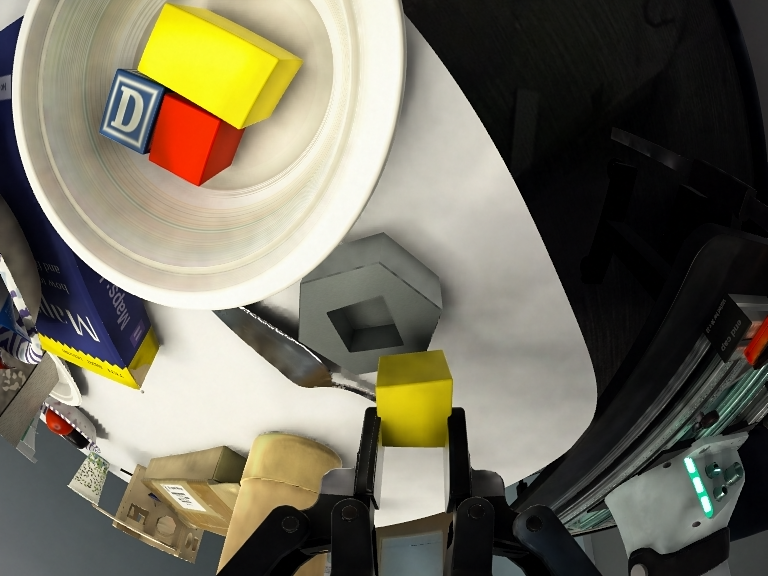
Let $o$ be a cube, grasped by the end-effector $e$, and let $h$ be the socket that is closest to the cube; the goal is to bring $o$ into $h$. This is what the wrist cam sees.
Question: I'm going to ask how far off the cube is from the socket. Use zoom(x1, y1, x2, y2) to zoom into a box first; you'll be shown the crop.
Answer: zoom(260, 240, 510, 490)
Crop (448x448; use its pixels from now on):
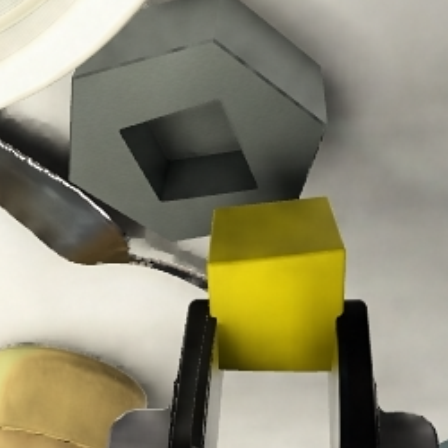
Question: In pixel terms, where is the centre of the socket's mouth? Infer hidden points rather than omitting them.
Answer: [188, 157]
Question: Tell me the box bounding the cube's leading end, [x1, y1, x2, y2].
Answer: [213, 196, 327, 305]
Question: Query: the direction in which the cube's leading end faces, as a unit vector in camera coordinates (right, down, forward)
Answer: [0.04, -0.20, 0.98]
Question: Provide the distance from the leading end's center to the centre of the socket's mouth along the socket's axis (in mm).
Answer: 22
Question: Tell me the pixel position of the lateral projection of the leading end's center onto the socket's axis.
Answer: [178, 221]
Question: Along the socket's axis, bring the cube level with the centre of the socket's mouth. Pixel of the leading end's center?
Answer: [272, 191]
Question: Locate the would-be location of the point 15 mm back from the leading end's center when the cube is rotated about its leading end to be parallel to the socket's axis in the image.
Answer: [271, 305]
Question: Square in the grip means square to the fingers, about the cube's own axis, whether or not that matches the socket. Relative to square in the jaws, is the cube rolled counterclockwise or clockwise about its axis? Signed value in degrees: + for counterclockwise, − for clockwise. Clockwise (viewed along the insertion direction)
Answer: 1
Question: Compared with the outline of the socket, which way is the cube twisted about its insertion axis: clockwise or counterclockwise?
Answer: It's twisted clockwise.
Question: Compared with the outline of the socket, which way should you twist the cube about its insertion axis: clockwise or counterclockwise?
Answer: Twist it counterclockwise.
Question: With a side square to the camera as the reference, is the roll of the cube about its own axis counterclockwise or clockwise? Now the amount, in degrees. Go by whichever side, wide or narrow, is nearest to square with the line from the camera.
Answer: 3° clockwise
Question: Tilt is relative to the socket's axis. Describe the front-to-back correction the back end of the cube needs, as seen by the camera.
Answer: Leaning away from the camera
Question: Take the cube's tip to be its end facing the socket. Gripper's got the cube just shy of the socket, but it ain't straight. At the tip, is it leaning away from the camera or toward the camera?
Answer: Away
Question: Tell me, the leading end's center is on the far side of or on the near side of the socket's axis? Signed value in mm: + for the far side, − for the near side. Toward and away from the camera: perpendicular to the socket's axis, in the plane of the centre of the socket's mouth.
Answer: 10
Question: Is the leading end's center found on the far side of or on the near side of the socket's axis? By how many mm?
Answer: 10 mm to the far side
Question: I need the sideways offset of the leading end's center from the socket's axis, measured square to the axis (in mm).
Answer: 25
